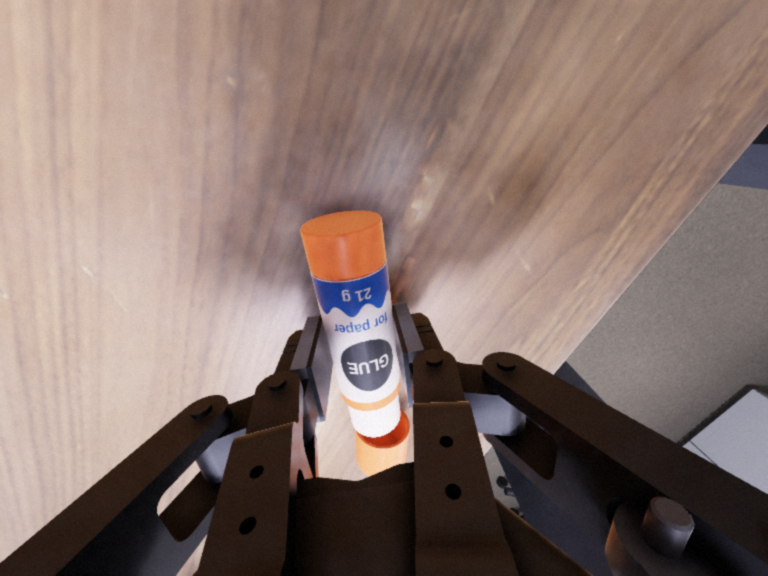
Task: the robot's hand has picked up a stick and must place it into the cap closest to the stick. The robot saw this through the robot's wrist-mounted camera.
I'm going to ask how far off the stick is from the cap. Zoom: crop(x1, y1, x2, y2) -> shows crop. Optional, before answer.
crop(300, 230, 530, 460)
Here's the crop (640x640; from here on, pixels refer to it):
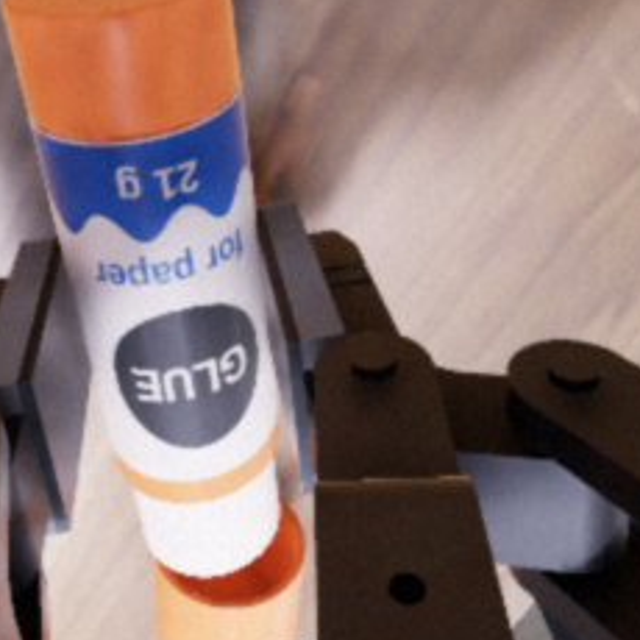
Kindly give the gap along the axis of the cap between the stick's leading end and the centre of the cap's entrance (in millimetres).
7 mm
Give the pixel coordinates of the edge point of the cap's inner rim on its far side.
x=231, y=484
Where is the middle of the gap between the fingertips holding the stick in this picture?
x=169, y=298
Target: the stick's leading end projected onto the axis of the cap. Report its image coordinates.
x=231, y=513
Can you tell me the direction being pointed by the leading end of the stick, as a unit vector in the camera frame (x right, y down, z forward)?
[0.11, 0.87, 0.49]
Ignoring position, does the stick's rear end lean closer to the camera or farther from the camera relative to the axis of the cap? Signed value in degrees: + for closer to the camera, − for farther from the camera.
3.0
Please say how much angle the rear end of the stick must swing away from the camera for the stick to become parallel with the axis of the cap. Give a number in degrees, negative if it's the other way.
3.0
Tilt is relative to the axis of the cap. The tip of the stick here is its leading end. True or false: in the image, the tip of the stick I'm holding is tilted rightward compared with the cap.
True
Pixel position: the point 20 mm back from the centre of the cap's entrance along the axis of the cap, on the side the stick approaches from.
x=233, y=458
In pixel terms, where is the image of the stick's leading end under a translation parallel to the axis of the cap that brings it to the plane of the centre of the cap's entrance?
x=210, y=539
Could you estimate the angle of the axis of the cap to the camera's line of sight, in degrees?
39.4°
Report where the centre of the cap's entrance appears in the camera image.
x=229, y=538
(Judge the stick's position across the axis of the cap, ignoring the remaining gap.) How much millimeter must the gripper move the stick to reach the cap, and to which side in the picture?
4 mm to the right
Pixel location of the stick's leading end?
x=211, y=513
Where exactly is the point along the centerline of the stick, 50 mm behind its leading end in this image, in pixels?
x=171, y=294
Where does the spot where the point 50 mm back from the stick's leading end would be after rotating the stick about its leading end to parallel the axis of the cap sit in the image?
x=219, y=283
